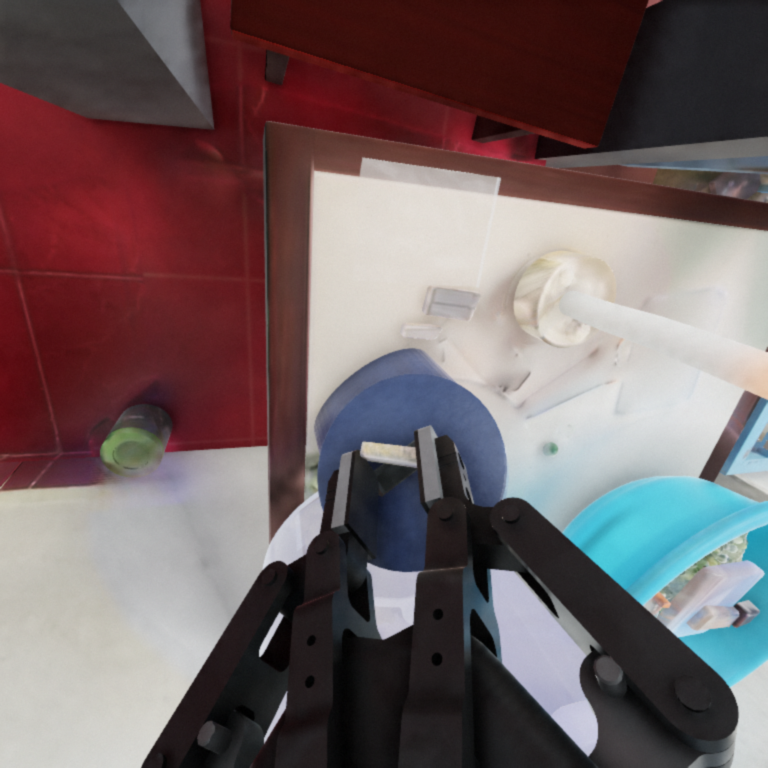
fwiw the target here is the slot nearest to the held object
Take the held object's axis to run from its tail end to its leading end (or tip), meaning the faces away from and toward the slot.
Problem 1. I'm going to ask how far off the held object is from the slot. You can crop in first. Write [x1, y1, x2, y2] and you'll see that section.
[350, 420, 460, 530]
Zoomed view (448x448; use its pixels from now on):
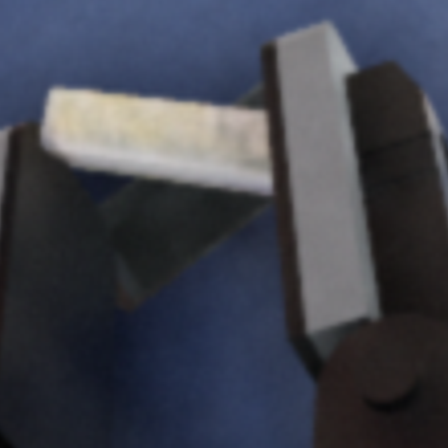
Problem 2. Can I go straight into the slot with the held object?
No. Twist the held object 44° counterclockwise, as seen from its tail end. Then slide it straight in.
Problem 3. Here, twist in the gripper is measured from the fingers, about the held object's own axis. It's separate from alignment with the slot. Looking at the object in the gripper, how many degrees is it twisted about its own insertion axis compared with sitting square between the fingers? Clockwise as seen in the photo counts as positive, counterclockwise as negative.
24°
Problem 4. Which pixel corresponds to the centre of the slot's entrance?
[221, 177]
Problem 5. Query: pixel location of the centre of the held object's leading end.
[189, 154]
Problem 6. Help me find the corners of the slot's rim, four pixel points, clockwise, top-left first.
[84, 222], [306, 53], [362, 130], [133, 303]
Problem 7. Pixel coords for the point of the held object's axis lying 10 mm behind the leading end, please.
[157, 132]
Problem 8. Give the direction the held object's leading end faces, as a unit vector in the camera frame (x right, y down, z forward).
[0.34, 0.38, 0.86]
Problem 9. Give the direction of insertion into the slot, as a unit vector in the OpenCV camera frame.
[0.34, 0.37, 0.86]
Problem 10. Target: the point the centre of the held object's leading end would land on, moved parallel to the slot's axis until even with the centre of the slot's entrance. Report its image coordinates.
[220, 176]
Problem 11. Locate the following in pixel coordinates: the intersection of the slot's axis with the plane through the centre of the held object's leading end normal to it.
[189, 156]
